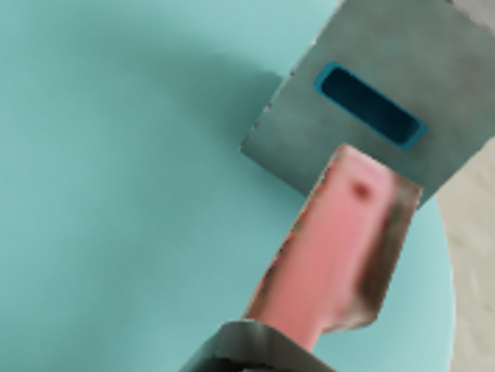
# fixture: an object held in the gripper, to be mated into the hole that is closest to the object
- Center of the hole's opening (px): [369, 106]
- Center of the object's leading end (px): [379, 168]
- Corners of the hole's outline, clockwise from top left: [336, 64], [423, 124], [401, 147], [317, 89]
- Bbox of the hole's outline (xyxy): [317, 64, 423, 147]
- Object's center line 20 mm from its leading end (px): [345, 248]
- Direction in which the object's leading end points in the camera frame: [0.36, -0.59, 0.72]

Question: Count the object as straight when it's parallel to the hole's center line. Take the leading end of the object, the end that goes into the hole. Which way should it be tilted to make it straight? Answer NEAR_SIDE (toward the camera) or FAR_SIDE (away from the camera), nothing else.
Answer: FAR_SIDE

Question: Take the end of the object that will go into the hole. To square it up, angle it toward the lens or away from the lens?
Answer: Away from the lens

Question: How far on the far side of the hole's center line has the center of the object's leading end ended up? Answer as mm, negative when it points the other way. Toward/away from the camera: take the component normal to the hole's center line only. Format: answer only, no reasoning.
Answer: +7.0

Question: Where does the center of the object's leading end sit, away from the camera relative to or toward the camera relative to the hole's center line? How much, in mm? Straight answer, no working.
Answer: Away, 7.0 mm

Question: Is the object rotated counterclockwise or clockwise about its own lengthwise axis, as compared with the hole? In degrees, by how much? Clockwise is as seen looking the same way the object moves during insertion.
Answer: Counterclockwise, 1°
